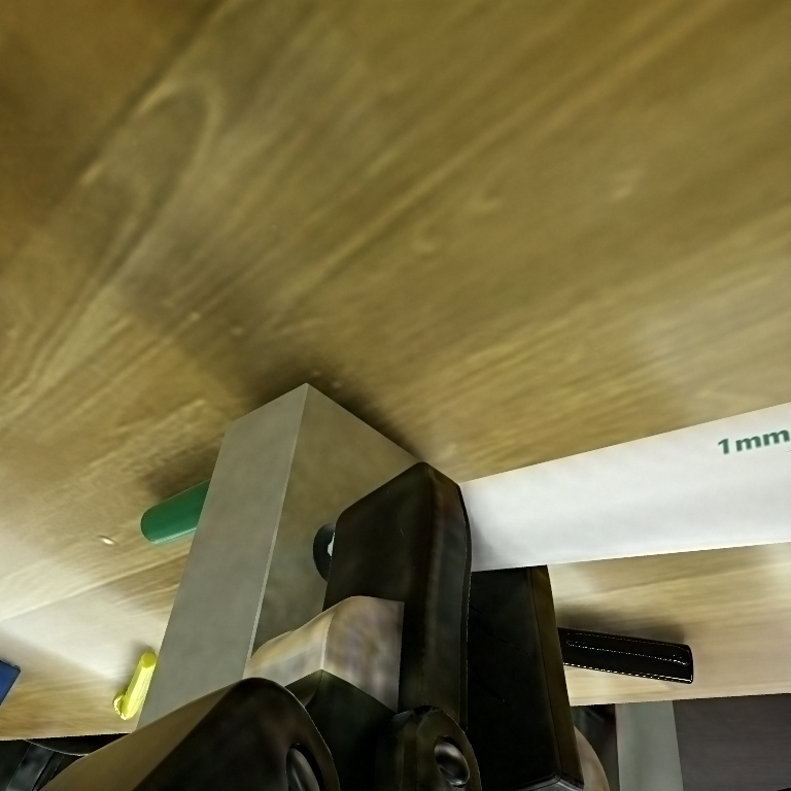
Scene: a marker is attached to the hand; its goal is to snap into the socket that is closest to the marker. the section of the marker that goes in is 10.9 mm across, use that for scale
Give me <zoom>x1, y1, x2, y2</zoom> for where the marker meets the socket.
<zoom>250, 480, 370, 600</zoom>
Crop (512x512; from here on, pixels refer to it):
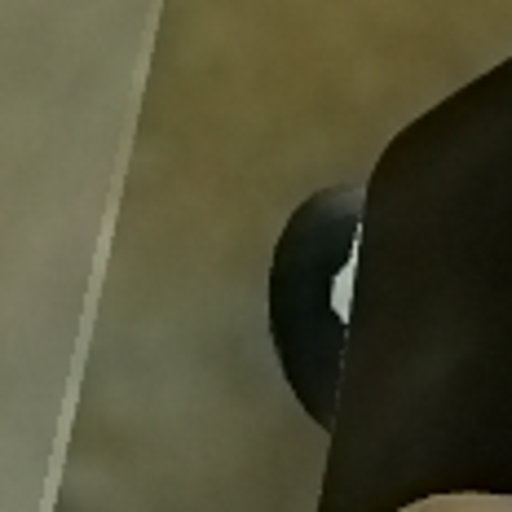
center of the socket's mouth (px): (369, 314)
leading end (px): (345, 297)
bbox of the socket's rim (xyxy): [267, 181, 463, 452]
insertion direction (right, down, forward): [-0.75, 0.34, 0.56]
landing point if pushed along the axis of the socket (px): (310, 306)
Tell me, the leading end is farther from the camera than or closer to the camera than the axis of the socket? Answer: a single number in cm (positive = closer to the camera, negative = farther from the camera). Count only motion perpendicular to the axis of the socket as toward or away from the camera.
0.38
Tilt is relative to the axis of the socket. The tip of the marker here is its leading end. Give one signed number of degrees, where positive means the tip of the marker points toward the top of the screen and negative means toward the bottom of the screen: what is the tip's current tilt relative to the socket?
3.8
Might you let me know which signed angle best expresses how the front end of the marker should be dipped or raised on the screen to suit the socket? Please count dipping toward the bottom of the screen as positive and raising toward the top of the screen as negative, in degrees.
+3.8°
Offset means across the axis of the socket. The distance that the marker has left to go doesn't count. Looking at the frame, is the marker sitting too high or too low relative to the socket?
Too high
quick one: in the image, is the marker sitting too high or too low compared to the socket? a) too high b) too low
a
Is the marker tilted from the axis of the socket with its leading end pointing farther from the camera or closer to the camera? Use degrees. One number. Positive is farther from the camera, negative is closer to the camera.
8.8
